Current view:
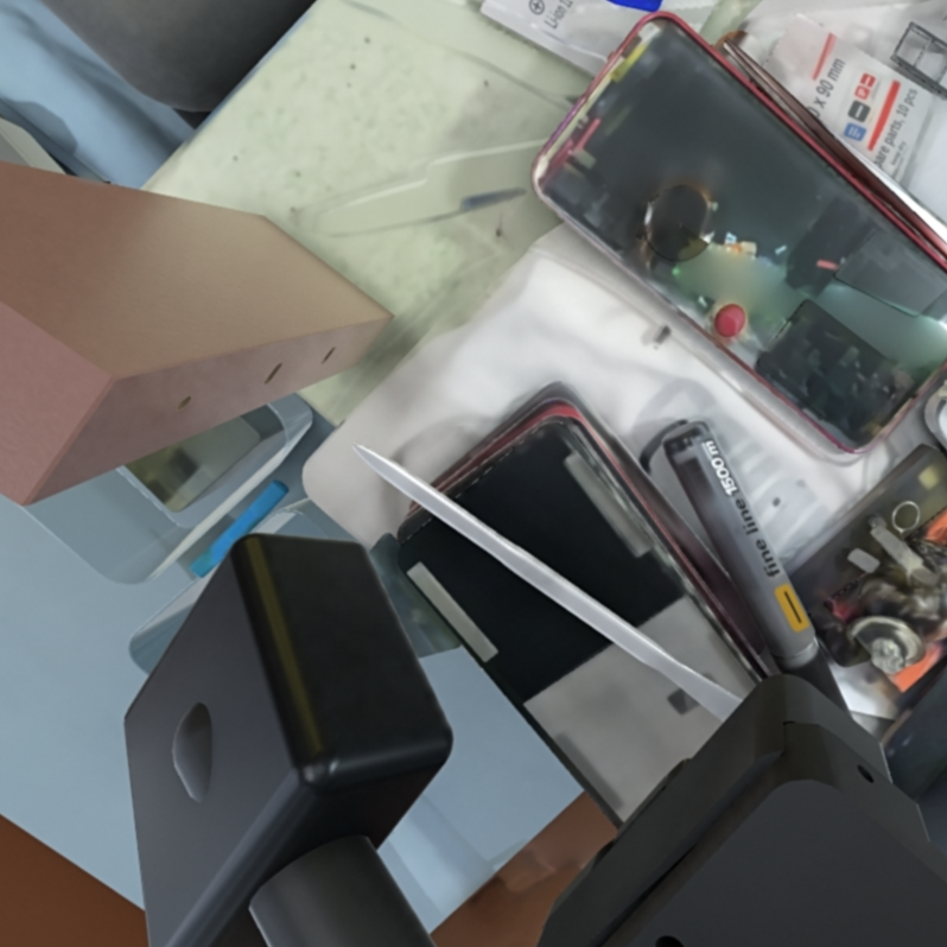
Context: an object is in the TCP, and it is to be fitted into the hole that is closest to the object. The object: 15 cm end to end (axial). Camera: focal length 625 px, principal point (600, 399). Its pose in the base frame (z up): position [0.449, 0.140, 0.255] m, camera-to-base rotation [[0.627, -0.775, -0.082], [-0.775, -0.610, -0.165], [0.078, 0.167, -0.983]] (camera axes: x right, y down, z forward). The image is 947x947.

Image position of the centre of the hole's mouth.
(273, 373)

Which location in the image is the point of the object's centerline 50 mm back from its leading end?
(509, 554)

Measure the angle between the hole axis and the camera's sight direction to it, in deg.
76°

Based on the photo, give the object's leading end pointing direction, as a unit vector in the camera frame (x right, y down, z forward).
[-0.80, -0.59, -0.10]

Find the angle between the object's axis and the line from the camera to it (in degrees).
81°

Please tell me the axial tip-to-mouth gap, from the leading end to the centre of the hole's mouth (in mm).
26.2 mm

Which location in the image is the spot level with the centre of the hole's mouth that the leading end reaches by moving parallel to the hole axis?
(265, 382)

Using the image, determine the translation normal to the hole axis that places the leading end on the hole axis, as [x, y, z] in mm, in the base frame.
[2.6, 0.0, -1.0]

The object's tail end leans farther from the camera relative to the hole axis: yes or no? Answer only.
no

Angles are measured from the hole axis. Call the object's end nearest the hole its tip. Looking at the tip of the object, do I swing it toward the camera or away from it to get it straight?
Toward

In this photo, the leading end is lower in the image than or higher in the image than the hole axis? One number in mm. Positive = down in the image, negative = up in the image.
2.8

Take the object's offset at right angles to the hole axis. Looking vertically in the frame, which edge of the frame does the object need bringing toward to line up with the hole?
The top edge

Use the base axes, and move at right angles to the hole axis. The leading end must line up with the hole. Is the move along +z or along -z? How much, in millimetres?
-z, 1.0 mm

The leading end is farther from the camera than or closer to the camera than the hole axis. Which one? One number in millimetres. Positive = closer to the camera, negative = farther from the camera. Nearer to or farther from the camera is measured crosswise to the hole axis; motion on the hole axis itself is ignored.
0.0

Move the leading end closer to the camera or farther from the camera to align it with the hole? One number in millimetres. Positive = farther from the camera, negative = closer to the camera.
0.0

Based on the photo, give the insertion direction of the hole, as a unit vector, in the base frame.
[0.00, 1.00, 0.00]
